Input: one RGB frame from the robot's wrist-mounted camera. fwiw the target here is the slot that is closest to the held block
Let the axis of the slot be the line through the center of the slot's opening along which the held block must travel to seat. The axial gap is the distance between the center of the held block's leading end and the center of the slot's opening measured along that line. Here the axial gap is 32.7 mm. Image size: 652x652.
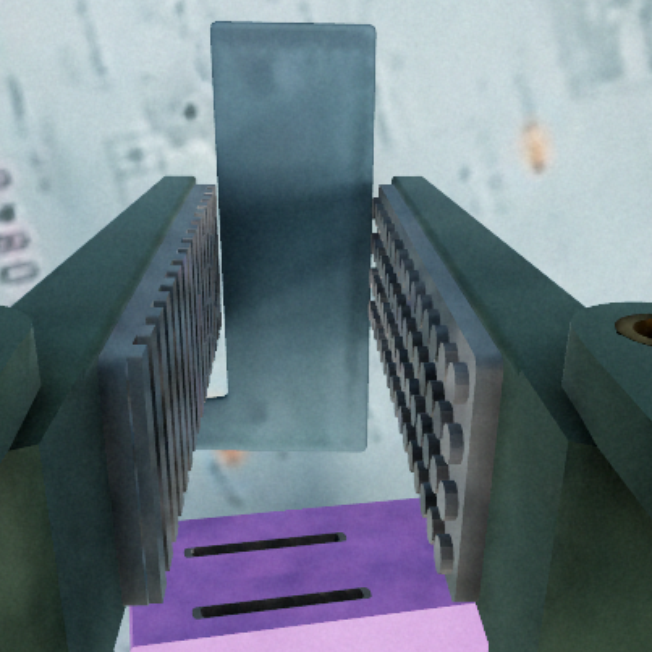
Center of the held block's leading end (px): [279, 451]
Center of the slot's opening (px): [283, 602]
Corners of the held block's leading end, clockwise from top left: [193, 445], [364, 451], [364, 456], [192, 451]
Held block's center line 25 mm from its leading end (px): [283, 304]
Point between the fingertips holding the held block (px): [294, 259]
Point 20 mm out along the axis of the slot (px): [286, 510]
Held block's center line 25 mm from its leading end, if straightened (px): [282, 308]
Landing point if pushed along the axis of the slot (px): [274, 608]
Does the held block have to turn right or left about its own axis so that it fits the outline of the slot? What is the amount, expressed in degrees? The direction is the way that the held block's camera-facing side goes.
12.7° right
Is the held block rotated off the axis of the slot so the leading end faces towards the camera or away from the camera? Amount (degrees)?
4.4° towards
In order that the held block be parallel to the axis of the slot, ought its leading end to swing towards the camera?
No
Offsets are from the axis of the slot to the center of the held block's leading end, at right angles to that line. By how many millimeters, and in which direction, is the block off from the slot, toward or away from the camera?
1.6 mm toward the camera
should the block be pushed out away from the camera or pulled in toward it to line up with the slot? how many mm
pushed out away from the camera, 1.6 mm
